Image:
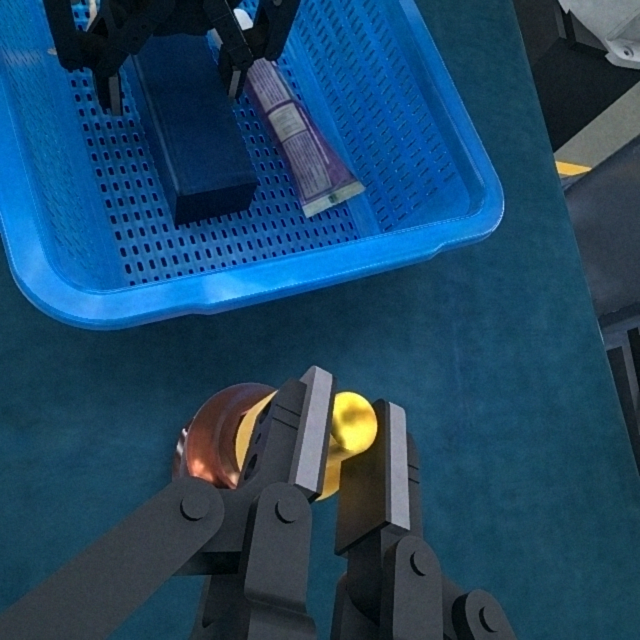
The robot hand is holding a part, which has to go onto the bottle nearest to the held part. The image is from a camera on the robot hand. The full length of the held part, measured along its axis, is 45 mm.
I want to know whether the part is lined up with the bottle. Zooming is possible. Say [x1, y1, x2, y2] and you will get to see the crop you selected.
[170, 360, 400, 590]
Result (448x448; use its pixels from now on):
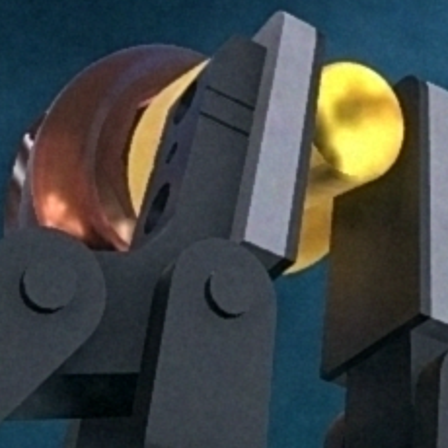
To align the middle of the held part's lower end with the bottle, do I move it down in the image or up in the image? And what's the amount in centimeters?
0.5 cm up
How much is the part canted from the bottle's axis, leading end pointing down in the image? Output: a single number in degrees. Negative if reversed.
4
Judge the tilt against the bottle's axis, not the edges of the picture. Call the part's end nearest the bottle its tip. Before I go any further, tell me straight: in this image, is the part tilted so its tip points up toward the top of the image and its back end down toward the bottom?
No
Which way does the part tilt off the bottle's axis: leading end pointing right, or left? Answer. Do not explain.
left
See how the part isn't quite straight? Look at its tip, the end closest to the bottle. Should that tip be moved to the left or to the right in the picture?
Right
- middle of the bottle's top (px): (191, 152)
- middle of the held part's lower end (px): (224, 173)
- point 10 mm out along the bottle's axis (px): (203, 146)
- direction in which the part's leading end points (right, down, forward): [-0.45, 0.37, 0.81]
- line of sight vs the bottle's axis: 14 deg
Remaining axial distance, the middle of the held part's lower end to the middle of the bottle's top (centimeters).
Hard to tell when looking along the axis: roughly 0.7 to 2.8 cm. A look from the side would help.
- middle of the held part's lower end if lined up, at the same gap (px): (215, 140)
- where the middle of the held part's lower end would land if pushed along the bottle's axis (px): (198, 182)
